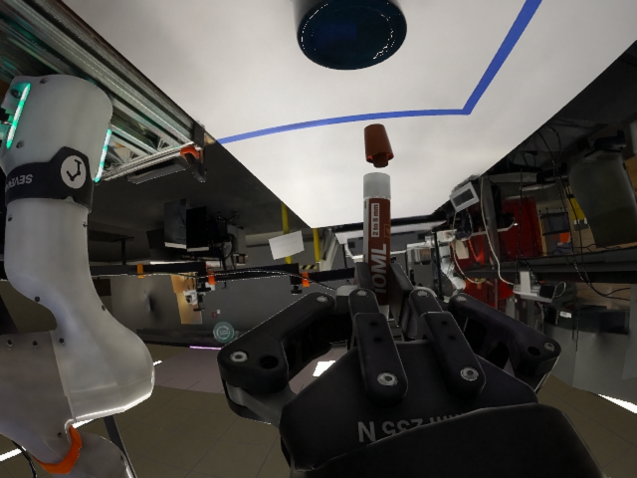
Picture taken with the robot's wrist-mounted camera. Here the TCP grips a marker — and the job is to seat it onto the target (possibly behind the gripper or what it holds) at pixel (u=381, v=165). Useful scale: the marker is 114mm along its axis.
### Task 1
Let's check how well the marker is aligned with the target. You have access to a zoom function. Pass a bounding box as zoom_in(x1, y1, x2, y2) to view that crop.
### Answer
zoom_in(340, 140, 440, 240)
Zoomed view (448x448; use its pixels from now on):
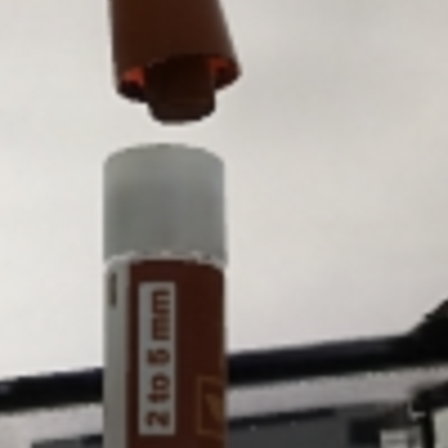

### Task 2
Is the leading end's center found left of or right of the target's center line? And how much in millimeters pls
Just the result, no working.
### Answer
Left, 4.2 mm
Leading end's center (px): (163, 164)
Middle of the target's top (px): (184, 114)
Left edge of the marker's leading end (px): (103, 166)
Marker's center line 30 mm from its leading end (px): (165, 366)
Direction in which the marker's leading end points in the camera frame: [0.04, -0.99, 0.13]
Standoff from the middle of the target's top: 7.0 mm
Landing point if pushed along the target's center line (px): (156, 120)
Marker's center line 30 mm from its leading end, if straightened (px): (194, 366)
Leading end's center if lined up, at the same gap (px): (191, 158)
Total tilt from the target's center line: 8°
